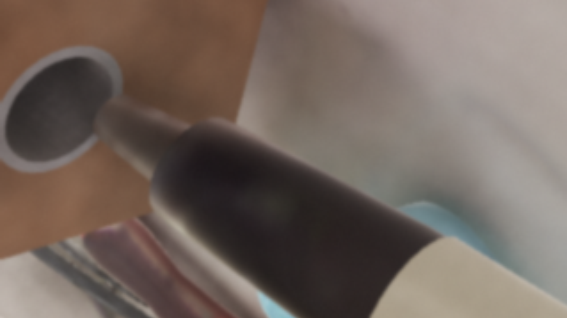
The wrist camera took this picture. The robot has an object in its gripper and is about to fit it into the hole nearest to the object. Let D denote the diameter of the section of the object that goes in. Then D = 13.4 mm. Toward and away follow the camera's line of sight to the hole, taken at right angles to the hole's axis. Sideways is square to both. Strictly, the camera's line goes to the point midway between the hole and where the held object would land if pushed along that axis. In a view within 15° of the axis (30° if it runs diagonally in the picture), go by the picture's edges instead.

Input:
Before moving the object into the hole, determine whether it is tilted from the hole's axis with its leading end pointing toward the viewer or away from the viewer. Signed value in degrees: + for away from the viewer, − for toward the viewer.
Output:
-1
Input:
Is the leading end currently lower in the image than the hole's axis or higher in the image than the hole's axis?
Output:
higher
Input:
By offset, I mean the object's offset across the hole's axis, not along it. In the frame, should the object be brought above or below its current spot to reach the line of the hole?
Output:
Below
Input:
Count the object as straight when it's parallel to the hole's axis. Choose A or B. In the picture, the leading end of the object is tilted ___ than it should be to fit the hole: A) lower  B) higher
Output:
A
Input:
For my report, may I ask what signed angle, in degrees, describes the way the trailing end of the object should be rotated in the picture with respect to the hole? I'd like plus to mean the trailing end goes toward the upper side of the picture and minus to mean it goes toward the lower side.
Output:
-3°
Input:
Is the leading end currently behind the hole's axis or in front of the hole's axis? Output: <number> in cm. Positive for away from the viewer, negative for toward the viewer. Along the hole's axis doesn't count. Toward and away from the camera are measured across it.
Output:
0.2
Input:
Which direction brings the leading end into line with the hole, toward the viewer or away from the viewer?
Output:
toward
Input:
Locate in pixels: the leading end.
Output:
(114, 117)
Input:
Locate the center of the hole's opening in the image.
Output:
(60, 110)
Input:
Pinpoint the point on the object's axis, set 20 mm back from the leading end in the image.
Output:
(241, 197)
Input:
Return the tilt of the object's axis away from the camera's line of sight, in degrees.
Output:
53
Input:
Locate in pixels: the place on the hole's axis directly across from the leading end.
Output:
(88, 130)
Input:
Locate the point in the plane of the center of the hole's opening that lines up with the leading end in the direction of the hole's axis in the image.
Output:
(86, 97)
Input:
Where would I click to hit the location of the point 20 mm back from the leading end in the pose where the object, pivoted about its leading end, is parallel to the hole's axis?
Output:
(234, 202)
